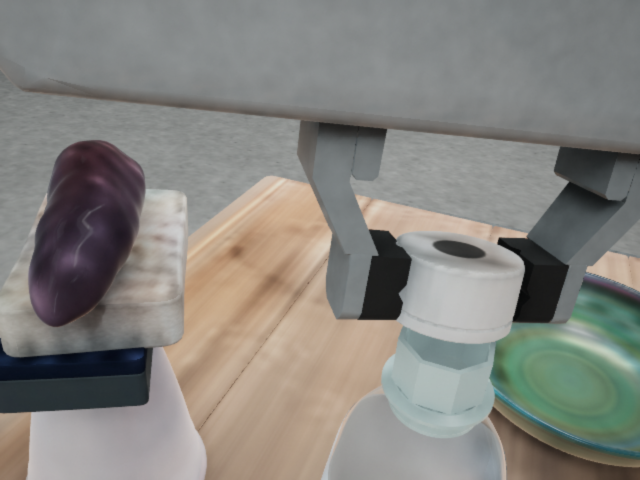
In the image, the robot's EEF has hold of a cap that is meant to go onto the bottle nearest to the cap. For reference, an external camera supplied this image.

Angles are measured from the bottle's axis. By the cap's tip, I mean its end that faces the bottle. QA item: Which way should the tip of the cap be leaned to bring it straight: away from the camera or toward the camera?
The tip should be leaned 12° away from the camera.
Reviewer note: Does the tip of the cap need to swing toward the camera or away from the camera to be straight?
The tip needs to swing 12° away from the camera.
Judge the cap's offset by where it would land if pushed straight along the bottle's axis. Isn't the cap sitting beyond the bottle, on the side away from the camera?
No
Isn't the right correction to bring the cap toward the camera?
No
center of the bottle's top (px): (447, 339)
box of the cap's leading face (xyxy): [383, 288, 509, 344]
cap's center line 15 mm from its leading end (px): (457, 258)
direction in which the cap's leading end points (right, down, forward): [-0.12, 0.95, 0.30]
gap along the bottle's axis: 1.0 cm
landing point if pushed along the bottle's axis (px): (439, 343)
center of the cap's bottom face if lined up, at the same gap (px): (454, 310)
